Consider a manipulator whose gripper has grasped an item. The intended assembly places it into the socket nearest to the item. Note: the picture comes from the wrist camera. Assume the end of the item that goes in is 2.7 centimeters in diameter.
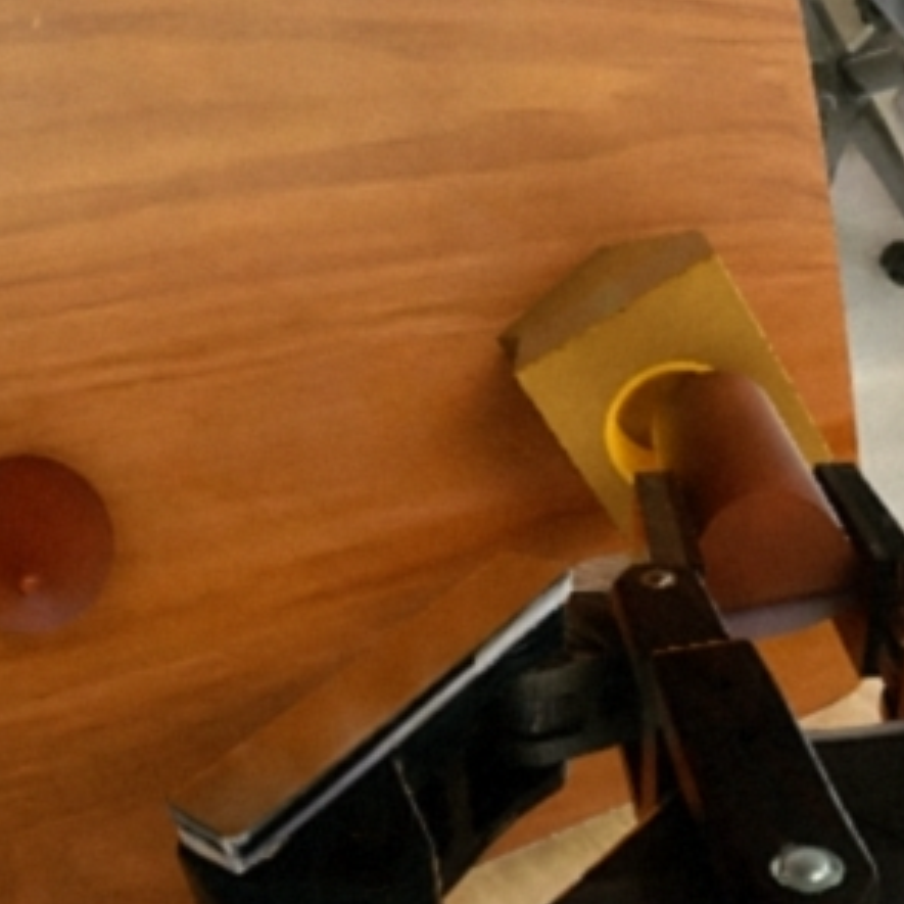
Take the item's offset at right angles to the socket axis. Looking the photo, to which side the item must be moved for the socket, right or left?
Left
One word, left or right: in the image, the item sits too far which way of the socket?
right
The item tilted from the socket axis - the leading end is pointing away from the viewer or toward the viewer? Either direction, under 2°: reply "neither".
neither
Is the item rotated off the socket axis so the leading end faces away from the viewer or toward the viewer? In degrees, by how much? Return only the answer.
away, 1°
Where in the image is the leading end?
[714, 429]
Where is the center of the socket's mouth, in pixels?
[678, 431]
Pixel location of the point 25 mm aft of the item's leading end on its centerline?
[730, 474]
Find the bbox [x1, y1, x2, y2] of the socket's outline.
[613, 369, 742, 491]
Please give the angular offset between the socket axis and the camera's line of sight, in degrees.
22°
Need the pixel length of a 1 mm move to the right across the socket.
4.5
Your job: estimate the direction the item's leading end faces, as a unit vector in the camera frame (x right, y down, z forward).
[0.04, -0.28, 0.96]
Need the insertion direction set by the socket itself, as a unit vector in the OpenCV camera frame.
[0.03, -0.30, 0.95]
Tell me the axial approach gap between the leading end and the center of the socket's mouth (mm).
6.7 mm
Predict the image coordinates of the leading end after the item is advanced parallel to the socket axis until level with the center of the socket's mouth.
[710, 418]
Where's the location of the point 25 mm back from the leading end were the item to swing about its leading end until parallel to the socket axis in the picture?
[730, 476]
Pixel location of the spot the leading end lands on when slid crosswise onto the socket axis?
[681, 443]
